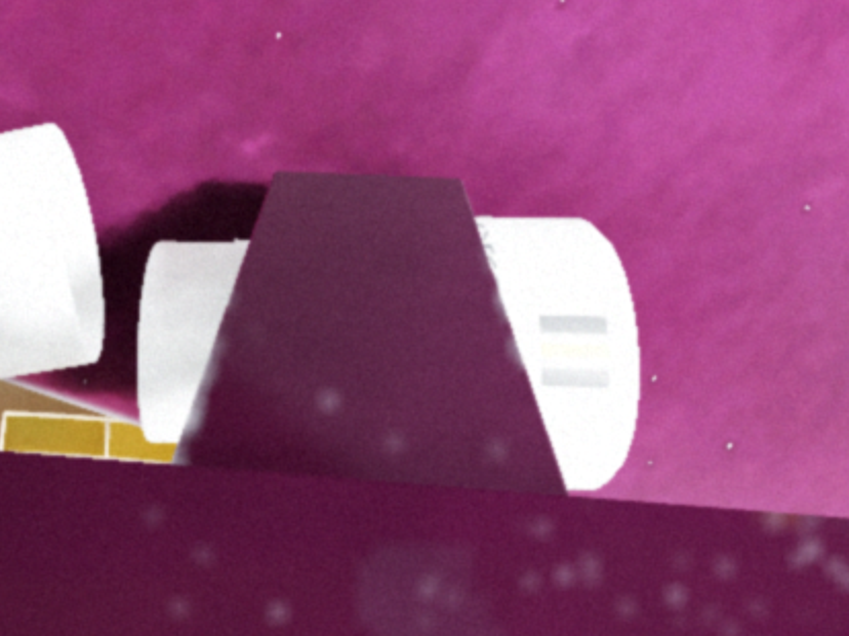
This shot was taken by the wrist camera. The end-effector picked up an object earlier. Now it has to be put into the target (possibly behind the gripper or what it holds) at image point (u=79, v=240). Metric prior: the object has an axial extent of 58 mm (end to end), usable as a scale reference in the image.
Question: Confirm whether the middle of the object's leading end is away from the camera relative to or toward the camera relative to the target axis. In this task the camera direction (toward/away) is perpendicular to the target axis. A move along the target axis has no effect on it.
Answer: Away

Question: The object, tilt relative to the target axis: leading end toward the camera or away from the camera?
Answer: Away

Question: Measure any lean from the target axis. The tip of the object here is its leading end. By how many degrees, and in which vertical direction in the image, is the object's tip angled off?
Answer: 12° up

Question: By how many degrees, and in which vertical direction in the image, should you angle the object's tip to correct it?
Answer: 12° down

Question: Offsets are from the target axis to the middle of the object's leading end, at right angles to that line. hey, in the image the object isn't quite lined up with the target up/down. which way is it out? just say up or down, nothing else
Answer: down

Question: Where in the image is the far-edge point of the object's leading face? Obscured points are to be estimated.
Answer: (167, 332)

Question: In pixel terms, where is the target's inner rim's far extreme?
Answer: (95, 243)

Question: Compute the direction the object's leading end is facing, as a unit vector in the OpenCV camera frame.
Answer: [-1.00, -0.01, 0.05]

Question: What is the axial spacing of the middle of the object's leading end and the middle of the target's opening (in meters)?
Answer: 0.0068 m

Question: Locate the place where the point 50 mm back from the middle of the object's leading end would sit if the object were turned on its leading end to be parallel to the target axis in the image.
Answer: (520, 268)

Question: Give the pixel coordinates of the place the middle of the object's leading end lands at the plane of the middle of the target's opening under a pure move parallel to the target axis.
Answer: (103, 349)
